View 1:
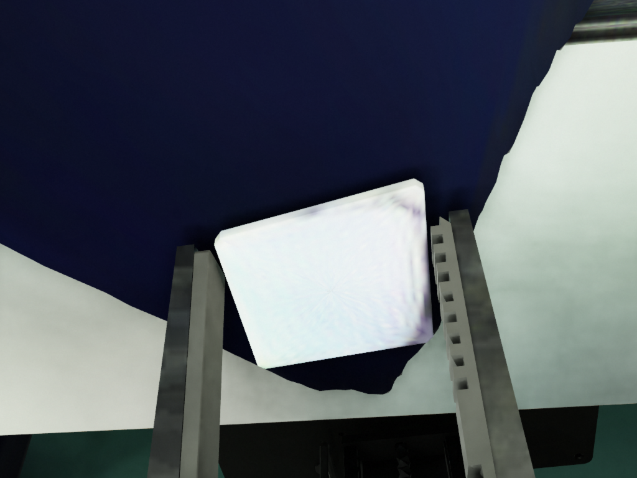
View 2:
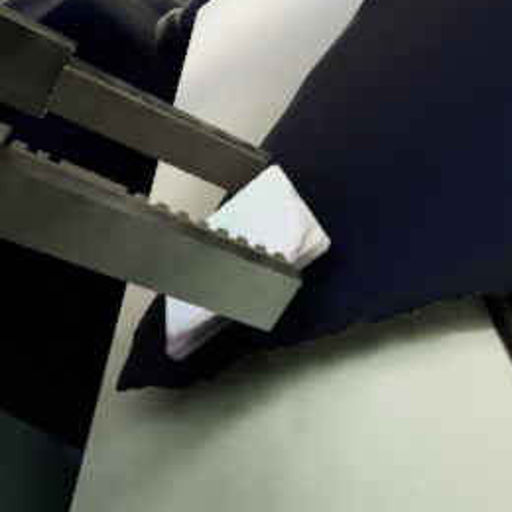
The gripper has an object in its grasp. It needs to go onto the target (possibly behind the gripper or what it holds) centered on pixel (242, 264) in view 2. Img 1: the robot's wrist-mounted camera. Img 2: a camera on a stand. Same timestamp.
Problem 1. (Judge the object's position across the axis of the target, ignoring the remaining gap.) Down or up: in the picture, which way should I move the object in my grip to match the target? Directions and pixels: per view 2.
down
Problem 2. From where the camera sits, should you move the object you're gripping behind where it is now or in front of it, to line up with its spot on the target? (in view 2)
Behind
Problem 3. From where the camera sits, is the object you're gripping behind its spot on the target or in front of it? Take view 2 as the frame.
In front
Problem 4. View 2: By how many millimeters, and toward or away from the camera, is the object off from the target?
1.8 mm toward the camera.
